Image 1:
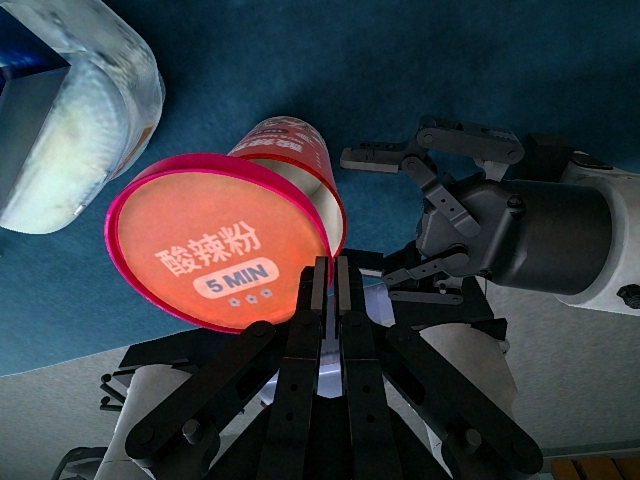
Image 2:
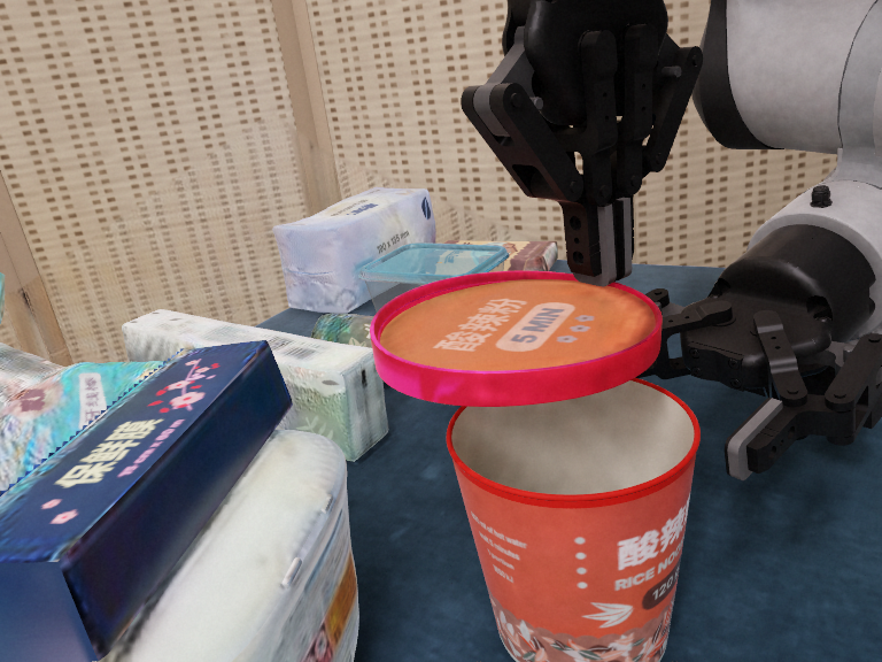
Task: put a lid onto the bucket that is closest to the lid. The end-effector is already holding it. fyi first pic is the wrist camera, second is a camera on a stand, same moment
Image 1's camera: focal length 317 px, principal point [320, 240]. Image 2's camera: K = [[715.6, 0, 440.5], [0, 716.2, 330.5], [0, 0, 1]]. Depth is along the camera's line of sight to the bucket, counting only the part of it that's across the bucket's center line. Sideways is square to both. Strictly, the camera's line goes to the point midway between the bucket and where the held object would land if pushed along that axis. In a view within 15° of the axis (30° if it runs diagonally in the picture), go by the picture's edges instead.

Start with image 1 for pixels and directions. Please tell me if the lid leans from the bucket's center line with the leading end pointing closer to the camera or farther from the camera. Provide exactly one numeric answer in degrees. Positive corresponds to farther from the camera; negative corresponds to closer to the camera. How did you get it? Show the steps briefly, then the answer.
Leading end at [229, 253]
10 mm back along its center line: [224, 264]
If it were straight, that would be at [224, 264]
The difference has a component of 0.2 px closer to the camera
At about 1.26 px/mm, that's 0.2 / 1.26 = 0.2 mm
Its back end leans asin(0.2 / 10) = 1° that way, so its leading end points farther from the camera
So: 1
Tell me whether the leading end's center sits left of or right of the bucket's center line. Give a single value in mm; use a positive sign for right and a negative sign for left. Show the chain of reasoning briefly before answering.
Leading end at [229, 253], bucket at [268, 230]
Gap along the axis ≈ 40.2 mm
Pushed straight on, it lands at [243, 213]
Its miss has a component of 28.6 px left
Scale that way ≈ 1.48 px/mm
Offset = 28.6 / 1.48 = 19.3 mm
So: -19.3
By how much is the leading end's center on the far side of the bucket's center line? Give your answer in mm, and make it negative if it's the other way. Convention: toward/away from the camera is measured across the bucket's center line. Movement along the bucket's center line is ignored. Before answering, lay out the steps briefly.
Image 1: leading end at [229, 253], bucket at [268, 230]
Image 2: leading end at [513, 344], bucket at [568, 423]
Let g be the gap along the axis, d the offset away from image 1's camera, and s the offset to the right in image 1
s ≈ -19.4 mm
In image 1 it looks 17.9 mm out along the axis: 0.63 g + 0.78 d + 0.05 s = 17.9
In image 2 it looks 34.3 mm out along the axis: 0.87 g - 0.45 d + 0.21 s = 34.3
Solving: g = 39.9 mm, d = -8.1 mm
So: -8.1
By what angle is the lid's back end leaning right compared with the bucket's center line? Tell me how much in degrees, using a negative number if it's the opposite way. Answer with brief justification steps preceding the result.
Leading end at [229, 253]
10 mm back along its center line: [224, 264]
If it were straight, that would be at [224, 264]
The difference has a component of 0.2 px left
At about 1.87 px/mm, that's 0.2 / 1.87 = 0.1 mm
Its back end leans asin(0.1 / 10) = 1° that way, so its leading end points right
So: -1
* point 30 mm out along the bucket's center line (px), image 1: [261, 259]
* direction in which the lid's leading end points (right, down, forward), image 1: [0.02, -0.62, 0.79]
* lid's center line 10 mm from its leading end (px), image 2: [511, 323]
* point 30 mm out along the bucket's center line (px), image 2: [564, 362]
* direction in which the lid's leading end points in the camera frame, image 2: [0.13, 0.92, 0.36]
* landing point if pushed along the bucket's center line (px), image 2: [521, 426]
